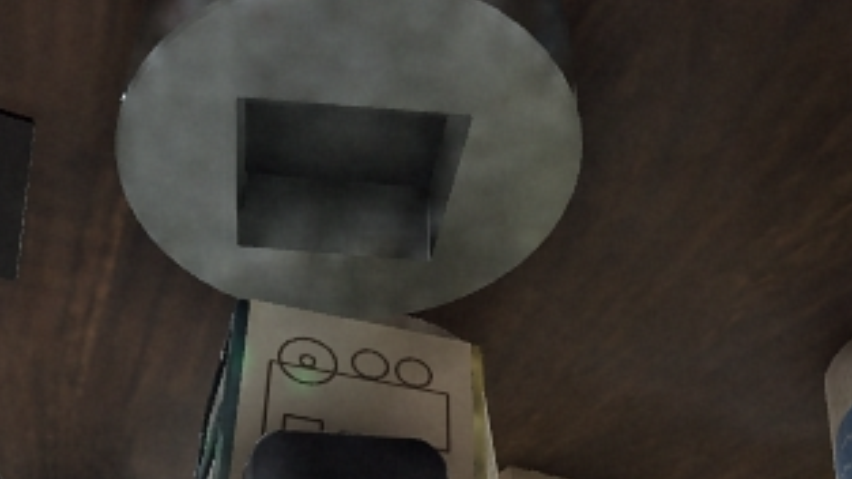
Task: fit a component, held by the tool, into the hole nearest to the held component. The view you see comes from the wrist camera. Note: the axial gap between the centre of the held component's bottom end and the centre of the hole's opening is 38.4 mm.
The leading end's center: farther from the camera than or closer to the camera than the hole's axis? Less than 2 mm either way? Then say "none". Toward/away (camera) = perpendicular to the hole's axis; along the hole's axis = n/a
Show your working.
Leading end at (331, 379), hole at (342, 187)
Gap along the axis ≈ 38.4 mm
Pushed straight in, it lands at (341, 171)
Its miss has a component of 15.7 px closer to the camera
Scale that way ≈ 4.63 px/mm
Offset = 15.7 / 4.63 = 3.4 mm
=> closer
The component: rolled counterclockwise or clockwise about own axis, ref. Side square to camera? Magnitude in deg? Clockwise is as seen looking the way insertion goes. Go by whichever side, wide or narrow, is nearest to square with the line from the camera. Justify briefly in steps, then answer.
Across its leading end, its midline runs from (219, 358) to (439, 399)
Square to the camera, that would run from (218, 373) to (446, 385)
So it's rolled about 14° clockwise
=> clockwise, 14°
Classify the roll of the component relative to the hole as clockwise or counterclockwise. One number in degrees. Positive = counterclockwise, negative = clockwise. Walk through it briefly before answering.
Across its leading end, its midline runs from (219, 358) to (439, 399)
Matched to the hole, that would run from (217, 369) to (445, 389)
So it's rolled about 10° clockwise
=> -10
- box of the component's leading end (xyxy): [203, 292, 483, 446]
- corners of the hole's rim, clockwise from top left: (235, 96), (473, 115), (430, 261), (236, 246)
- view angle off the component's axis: 57°
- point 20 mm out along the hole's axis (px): (338, 287)
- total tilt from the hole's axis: 1°
